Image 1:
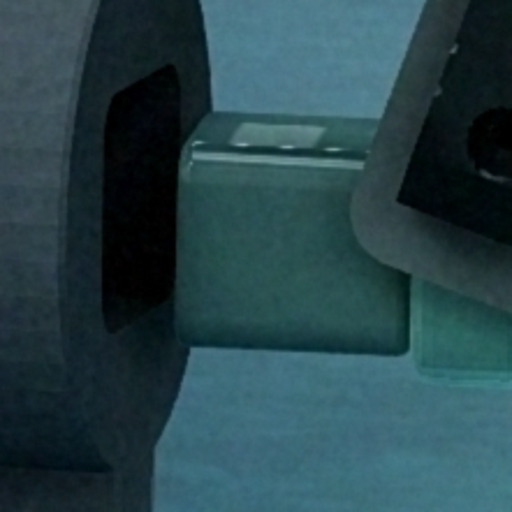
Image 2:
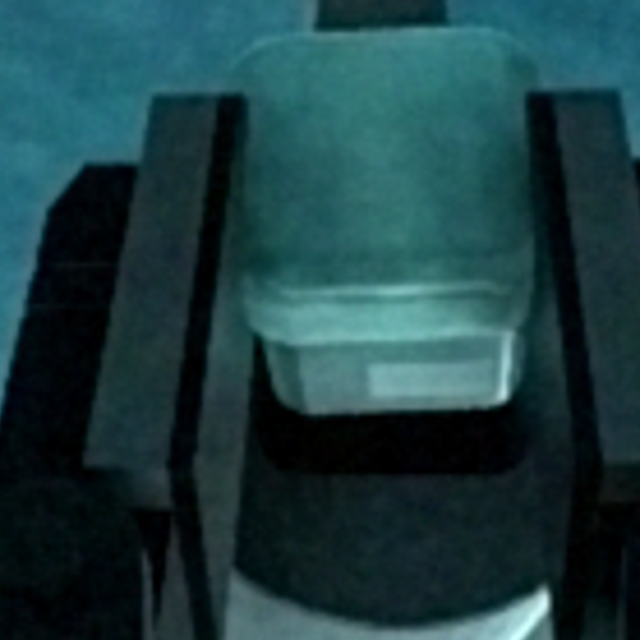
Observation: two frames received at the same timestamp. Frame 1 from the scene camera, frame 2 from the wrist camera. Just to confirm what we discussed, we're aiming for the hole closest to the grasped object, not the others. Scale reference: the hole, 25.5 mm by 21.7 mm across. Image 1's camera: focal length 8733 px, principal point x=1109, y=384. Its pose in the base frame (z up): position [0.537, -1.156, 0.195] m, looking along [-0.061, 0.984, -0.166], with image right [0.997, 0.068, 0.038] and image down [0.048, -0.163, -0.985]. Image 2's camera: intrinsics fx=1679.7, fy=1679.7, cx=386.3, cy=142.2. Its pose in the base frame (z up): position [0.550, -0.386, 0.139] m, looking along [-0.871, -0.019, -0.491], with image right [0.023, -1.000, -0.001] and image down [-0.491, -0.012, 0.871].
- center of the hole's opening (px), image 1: x=141, y=198
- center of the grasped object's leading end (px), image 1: x=189, y=227
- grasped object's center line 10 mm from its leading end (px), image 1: x=301, y=232
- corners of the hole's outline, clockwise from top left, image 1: x=104, y=99, x=180, y=57, x=177, y=292, x=101, y=342
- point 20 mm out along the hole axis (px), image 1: x=359, y=211
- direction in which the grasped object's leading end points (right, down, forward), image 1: [-1.00, -0.05, 0.01]
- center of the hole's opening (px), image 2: x=393, y=362
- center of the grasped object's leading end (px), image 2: x=395, y=319
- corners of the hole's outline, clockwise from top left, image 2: x=259, y=254, x=519, y=261, x=534, y=475, x=256, y=472
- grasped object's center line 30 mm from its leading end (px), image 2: x=384, y=161
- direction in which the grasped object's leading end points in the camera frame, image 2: [0.03, 0.50, 0.87]
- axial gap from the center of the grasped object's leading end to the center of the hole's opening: 4.4 mm
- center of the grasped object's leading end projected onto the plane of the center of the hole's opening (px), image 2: x=389, y=337
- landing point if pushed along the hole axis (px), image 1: x=142, y=224

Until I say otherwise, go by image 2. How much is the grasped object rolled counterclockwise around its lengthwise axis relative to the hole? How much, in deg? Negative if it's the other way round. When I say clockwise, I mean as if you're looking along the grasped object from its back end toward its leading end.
0

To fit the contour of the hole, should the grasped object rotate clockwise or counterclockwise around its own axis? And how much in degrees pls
0°

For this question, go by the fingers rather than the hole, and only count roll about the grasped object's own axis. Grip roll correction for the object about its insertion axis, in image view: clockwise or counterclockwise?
clockwise

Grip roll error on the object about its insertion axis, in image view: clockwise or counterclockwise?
counterclockwise

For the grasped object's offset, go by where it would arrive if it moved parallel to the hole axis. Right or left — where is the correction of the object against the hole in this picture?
Right

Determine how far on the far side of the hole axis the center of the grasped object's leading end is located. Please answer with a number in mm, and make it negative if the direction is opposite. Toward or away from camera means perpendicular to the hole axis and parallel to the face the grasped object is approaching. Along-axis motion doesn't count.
2.3

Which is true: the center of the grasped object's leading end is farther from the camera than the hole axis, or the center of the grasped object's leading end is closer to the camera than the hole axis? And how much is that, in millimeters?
farther, 2.3 mm

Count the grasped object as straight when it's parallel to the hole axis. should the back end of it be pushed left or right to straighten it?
right

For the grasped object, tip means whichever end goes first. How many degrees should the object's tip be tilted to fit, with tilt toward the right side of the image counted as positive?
-8°

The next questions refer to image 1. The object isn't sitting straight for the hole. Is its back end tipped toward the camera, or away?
Away

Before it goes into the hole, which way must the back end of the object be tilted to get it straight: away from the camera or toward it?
The back end must be tilted 8° toward the camera.
